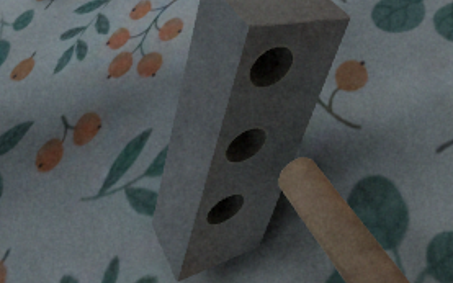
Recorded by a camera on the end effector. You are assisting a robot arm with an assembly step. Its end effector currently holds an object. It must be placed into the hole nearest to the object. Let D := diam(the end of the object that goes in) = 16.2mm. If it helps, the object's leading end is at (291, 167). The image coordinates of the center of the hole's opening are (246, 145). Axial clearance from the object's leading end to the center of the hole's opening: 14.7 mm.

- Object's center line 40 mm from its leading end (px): (355, 252)
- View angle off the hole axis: 57°
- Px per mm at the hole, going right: 2.6
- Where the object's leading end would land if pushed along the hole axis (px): (272, 140)
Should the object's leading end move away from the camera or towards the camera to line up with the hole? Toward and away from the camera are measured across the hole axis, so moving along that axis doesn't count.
Towards
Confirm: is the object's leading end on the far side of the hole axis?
Yes
